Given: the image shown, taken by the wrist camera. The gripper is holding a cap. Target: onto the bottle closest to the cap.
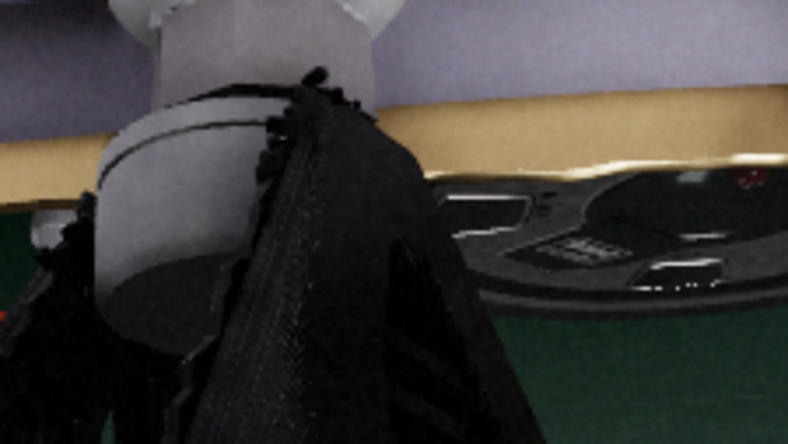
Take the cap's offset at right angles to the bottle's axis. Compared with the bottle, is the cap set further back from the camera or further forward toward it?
Further back
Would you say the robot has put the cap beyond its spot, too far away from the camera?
Yes
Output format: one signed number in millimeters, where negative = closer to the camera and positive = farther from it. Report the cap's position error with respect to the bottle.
2
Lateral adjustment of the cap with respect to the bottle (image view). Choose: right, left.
Right
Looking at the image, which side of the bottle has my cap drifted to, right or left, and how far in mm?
Left, 3 mm
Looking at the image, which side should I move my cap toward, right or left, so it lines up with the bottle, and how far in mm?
Right, 3 mm
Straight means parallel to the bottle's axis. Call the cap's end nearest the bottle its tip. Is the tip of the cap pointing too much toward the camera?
No
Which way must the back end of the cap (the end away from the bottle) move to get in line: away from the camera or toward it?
Away from the camera
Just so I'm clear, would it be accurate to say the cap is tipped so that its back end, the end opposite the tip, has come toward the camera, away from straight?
Yes
